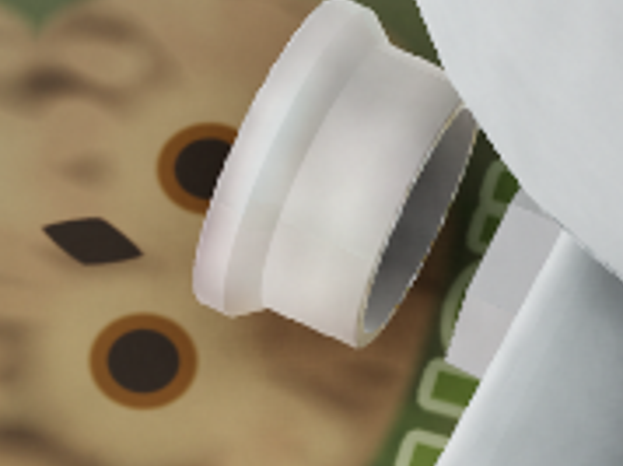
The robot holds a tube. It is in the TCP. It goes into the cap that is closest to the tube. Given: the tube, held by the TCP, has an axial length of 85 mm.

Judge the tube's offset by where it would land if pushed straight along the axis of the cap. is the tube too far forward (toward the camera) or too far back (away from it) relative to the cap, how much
too far forward, 13.7 mm
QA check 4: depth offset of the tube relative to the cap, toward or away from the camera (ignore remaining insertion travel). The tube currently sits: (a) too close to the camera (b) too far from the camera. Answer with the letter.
a
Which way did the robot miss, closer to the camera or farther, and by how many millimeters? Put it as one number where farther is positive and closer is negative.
-13.7 mm
